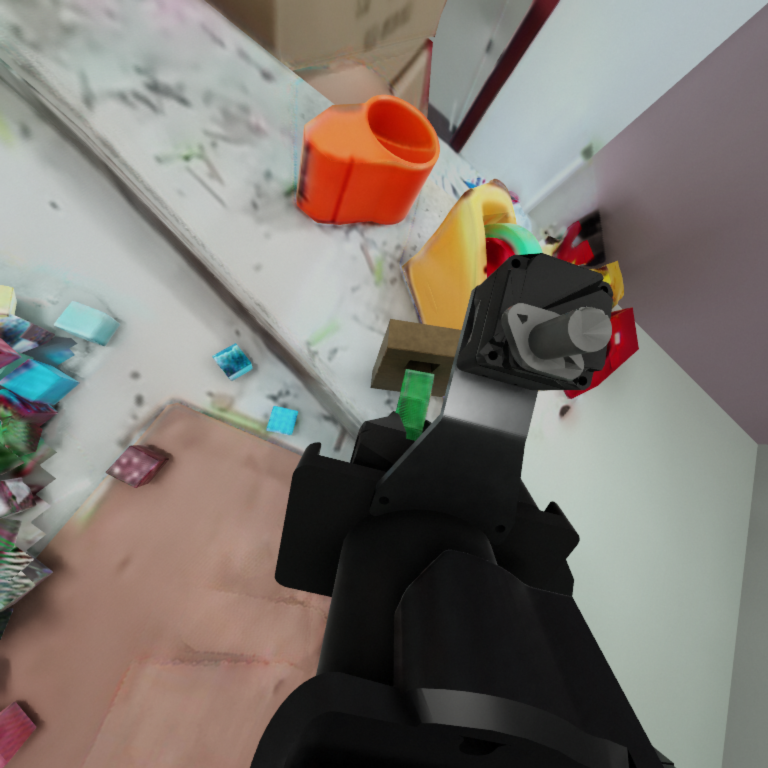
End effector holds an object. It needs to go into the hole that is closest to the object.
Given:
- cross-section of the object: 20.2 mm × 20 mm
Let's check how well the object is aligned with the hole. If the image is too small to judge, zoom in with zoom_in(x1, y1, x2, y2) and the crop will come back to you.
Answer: zoom_in(350, 310, 490, 450)
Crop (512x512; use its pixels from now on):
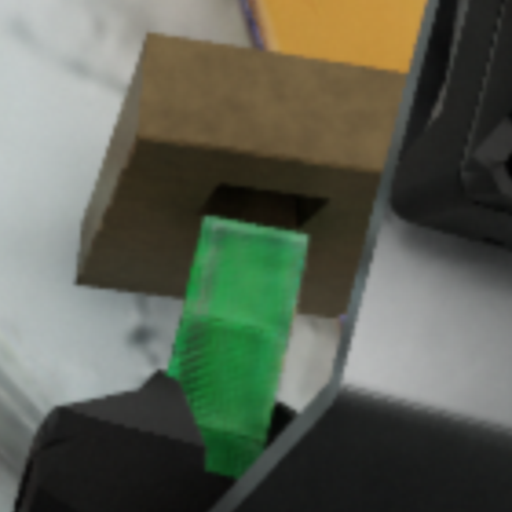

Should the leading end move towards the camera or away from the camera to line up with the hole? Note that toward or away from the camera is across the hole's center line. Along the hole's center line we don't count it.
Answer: towards

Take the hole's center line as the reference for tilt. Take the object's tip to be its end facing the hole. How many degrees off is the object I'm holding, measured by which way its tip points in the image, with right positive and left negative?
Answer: 8°

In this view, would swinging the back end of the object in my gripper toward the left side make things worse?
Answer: Yes

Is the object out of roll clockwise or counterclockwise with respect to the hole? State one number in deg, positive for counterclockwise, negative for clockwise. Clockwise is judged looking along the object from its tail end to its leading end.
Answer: 16

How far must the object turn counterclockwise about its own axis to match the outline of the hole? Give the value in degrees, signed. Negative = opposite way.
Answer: -16

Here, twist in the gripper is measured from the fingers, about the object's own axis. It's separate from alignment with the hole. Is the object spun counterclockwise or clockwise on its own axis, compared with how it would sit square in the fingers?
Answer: counterclockwise

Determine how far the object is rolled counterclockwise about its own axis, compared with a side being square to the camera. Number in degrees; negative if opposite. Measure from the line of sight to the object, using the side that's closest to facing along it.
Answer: 5

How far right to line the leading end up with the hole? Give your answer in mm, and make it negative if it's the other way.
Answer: 0

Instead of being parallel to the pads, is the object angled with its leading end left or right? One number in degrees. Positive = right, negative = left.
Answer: 0

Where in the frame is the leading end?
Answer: [257, 239]

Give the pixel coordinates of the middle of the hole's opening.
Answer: [260, 207]

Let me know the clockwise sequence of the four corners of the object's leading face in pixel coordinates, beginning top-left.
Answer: [204, 214], [309, 234], [306, 263], [211, 244]

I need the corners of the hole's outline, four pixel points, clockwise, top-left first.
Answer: [219, 183], [332, 199], [297, 229], [195, 215]

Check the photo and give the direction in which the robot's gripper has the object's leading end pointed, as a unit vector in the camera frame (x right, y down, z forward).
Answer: [0.24, -0.94, 0.23]

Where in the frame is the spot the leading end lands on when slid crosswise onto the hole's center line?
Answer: [259, 226]

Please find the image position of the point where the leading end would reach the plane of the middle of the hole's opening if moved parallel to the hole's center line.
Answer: [258, 221]
